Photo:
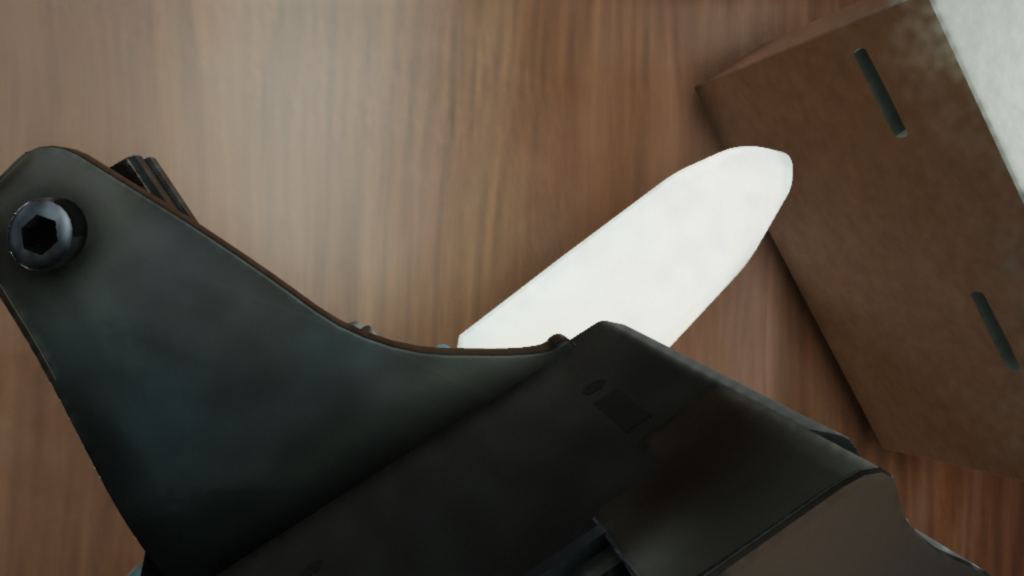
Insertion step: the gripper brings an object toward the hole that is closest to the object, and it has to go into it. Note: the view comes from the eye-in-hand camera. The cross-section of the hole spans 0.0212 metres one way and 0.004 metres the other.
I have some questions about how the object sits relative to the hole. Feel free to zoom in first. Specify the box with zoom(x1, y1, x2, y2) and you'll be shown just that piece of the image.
zoom(440, 0, 1000, 560)
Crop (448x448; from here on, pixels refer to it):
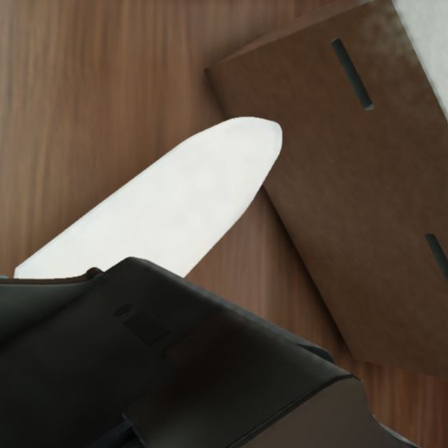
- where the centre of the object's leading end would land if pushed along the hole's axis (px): (352, 77)
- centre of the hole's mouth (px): (352, 74)
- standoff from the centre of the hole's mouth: 27.0 mm
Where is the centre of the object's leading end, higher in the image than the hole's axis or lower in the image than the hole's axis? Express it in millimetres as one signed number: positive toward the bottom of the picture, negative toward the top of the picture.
0.6
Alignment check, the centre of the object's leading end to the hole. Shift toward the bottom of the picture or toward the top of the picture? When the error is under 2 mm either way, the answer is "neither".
neither
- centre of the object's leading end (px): (279, 127)
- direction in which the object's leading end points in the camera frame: [0.75, -0.53, 0.39]
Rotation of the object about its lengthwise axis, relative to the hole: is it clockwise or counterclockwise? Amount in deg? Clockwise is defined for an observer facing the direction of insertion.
counterclockwise, 3 degrees
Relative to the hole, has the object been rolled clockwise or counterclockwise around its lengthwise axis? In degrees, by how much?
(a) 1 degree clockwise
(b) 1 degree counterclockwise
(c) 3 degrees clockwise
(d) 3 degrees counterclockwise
d
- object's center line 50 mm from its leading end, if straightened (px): (127, 232)
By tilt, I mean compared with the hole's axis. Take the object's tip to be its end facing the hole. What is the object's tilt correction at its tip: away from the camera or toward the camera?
The tip needs 7° toward the camera.
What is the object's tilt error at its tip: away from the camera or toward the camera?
The tip is off by 7° away from the camera.
